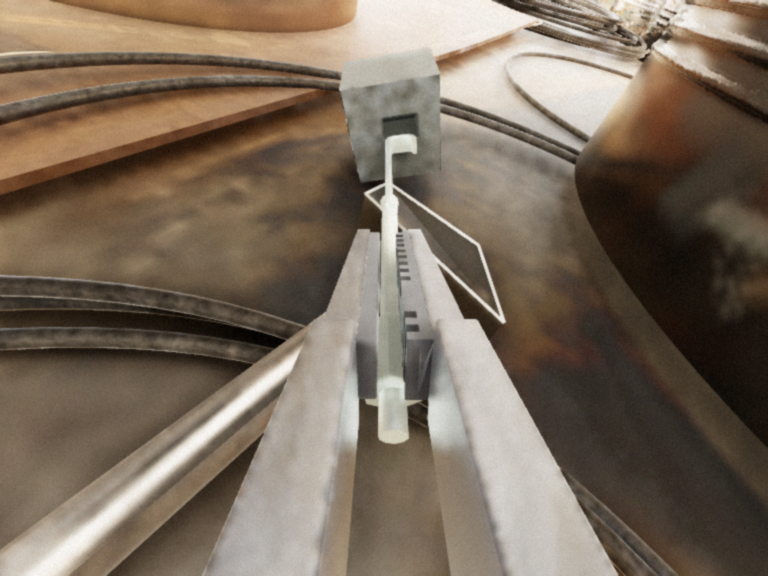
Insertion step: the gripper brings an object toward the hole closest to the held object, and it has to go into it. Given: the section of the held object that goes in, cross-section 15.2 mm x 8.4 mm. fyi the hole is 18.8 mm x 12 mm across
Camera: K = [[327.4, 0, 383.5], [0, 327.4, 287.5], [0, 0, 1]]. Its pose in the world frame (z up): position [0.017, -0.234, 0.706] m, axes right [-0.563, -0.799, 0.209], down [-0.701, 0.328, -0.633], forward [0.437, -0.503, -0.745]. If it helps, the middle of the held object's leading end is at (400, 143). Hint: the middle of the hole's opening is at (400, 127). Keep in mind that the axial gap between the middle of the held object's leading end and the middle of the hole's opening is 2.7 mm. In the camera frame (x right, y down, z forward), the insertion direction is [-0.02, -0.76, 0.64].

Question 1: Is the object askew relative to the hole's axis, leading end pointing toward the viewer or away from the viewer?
away
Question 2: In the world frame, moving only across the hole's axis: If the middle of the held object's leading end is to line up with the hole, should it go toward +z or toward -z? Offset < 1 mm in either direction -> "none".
+z
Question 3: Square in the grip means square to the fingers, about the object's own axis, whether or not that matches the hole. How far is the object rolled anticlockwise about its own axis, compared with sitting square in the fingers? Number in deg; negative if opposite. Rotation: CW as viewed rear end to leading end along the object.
7
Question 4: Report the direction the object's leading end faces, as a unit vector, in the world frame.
[0.79, -0.60, -0.14]
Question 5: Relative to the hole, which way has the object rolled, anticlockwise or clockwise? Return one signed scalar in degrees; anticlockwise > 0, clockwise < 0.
-1
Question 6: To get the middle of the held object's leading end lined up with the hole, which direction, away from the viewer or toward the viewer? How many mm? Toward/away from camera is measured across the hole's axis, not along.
6.5 mm toward
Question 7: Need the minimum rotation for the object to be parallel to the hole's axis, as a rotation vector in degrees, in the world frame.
[-4, -6, 3]
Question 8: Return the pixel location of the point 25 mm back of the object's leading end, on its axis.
(402, 161)
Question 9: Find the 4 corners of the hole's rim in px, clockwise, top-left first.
(379, 118), (418, 112), (419, 136), (383, 142)
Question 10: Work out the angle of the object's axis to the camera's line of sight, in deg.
18
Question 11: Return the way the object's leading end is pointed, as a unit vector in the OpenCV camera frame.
[0.00, -0.66, 0.75]
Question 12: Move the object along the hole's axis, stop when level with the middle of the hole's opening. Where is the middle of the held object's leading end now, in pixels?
(400, 140)
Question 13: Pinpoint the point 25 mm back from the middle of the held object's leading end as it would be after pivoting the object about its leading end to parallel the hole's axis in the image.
(403, 168)
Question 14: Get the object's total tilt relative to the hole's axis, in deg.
8
